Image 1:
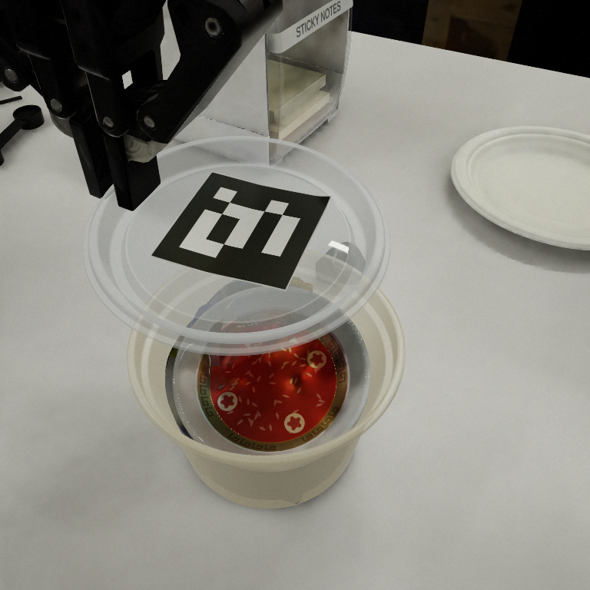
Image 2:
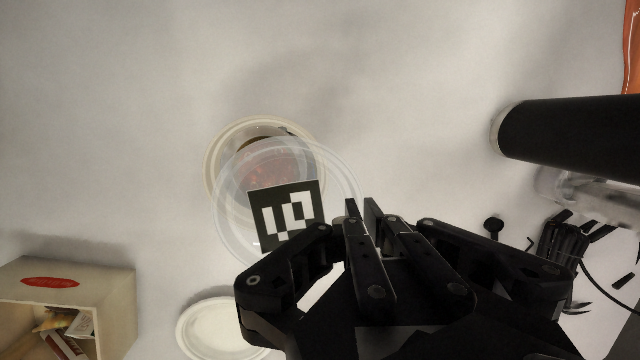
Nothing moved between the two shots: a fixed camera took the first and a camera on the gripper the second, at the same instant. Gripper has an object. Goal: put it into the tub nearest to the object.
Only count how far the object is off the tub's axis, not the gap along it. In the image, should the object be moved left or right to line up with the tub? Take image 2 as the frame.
Left
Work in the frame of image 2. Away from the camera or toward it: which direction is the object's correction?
Toward the camera.
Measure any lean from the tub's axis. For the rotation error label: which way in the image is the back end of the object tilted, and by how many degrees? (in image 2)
Left, 3.9°
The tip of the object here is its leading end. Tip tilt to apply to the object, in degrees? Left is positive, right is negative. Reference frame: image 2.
+3.9°
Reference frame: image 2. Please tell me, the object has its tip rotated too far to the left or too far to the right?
Too far to the right.
